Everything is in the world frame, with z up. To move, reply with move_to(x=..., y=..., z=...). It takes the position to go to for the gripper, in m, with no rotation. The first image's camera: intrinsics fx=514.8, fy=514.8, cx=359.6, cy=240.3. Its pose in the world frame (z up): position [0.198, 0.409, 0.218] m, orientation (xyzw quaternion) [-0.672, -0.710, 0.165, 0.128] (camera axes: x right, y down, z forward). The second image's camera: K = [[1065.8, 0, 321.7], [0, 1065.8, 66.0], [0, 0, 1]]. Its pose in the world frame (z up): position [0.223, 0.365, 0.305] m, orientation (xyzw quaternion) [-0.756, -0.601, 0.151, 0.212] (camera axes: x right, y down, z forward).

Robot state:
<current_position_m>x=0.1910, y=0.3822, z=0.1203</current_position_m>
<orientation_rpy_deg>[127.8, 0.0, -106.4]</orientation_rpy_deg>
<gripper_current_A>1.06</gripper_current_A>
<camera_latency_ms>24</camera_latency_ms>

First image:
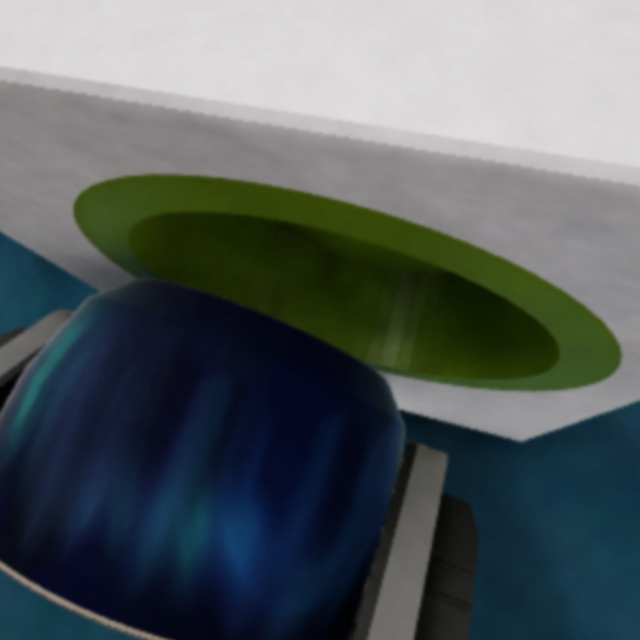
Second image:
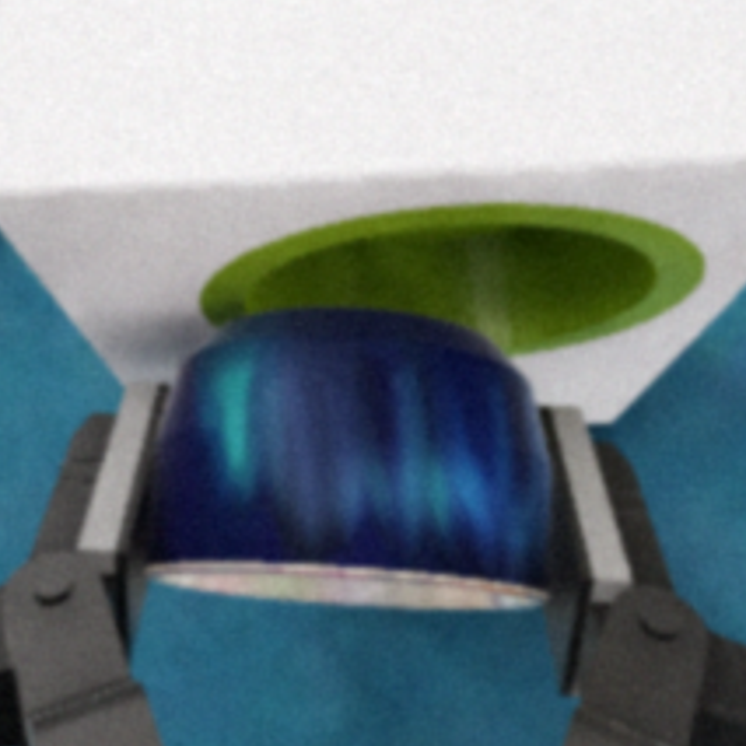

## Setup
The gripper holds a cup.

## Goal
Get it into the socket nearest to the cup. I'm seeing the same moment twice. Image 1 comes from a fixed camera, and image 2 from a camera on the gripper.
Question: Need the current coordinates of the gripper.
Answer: x=0.1910, y=0.3822, z=0.1203
